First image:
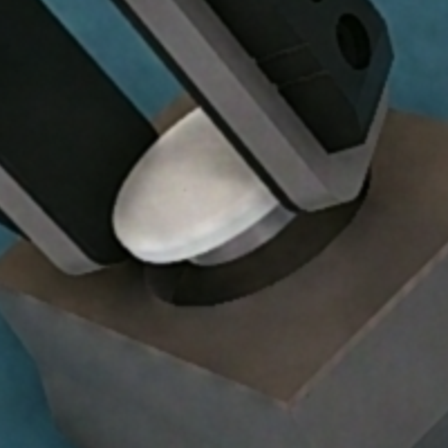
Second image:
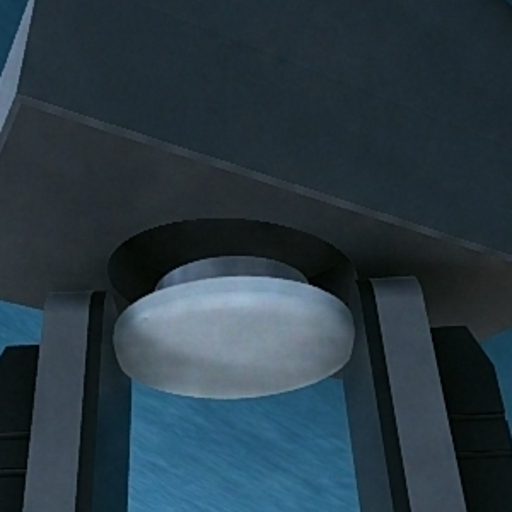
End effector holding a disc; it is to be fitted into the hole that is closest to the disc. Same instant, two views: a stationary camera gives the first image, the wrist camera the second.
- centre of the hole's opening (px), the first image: (256,218)
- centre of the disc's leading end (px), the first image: (249,208)
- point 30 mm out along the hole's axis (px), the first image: (135,21)
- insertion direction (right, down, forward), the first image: [0.45, 0.73, 0.52]
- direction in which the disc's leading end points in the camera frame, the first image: [0.53, 0.70, 0.48]
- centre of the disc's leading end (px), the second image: (231,294)
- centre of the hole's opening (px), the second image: (231,282)
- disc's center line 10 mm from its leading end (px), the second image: (235,369)
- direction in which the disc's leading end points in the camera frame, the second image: [-0.03, -0.90, 0.44]
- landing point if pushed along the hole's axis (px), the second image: (232,282)
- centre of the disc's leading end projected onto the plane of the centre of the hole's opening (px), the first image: (255,218)
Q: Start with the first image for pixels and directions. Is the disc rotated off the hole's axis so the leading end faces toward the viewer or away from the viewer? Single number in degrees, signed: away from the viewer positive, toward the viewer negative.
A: -2
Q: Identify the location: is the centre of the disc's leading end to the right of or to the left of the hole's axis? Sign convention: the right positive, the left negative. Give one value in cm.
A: 0.00
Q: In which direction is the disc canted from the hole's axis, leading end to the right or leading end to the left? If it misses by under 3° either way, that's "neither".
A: right
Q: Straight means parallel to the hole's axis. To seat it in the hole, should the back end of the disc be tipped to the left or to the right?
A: right
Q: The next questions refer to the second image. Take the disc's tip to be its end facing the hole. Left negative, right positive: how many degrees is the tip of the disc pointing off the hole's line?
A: -5°
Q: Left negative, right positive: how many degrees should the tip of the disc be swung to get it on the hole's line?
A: 5°
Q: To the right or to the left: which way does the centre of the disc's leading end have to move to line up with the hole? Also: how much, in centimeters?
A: left, 0.01 cm
